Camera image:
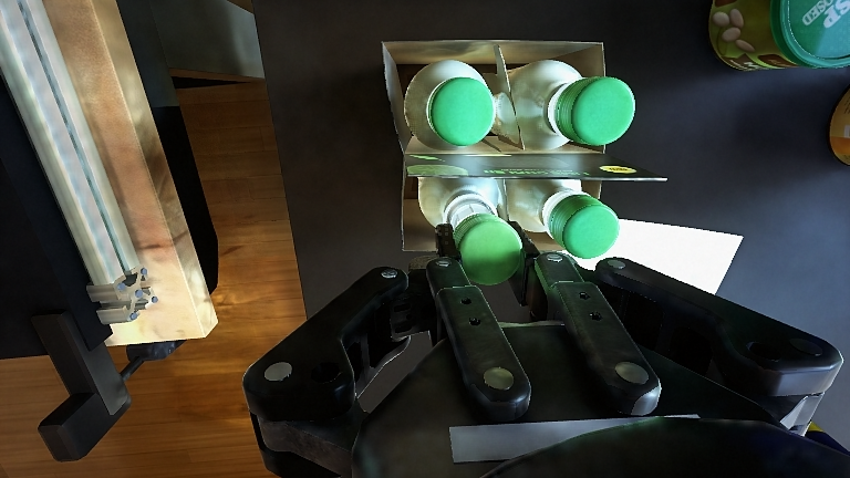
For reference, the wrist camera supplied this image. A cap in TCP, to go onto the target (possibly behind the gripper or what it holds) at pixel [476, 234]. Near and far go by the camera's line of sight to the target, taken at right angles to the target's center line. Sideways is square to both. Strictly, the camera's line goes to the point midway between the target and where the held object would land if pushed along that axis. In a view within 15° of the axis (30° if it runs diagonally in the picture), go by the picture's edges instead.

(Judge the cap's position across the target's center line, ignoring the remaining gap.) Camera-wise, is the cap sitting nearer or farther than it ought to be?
farther
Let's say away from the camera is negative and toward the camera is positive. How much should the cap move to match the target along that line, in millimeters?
+1.5 mm
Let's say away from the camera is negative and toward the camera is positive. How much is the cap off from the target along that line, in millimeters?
-1.5 mm
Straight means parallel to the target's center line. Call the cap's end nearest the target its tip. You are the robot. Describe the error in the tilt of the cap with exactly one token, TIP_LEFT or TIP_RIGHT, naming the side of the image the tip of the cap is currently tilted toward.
TIP_LEFT
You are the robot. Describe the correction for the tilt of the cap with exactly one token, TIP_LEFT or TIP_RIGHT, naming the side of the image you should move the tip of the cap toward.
TIP_RIGHT
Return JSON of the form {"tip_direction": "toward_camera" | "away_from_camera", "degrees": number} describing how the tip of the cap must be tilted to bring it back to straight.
{"tip_direction": "toward_camera", "degrees": 8}
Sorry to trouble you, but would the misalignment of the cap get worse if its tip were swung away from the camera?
Yes
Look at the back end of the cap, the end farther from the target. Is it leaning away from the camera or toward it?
Toward it
